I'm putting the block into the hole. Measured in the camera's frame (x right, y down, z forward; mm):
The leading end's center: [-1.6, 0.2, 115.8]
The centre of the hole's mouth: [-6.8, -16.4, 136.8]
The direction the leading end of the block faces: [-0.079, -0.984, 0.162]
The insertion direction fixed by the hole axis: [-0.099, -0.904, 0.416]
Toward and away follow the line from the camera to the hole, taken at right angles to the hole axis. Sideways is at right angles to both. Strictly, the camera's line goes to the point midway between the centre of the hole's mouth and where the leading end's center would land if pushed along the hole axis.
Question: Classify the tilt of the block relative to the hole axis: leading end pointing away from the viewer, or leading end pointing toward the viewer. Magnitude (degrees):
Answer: 15° toward
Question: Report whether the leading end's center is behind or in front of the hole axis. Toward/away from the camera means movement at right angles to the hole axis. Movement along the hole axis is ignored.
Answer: in front
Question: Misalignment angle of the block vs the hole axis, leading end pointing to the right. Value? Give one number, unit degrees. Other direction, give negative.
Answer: 1
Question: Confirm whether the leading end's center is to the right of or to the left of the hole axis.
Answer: right
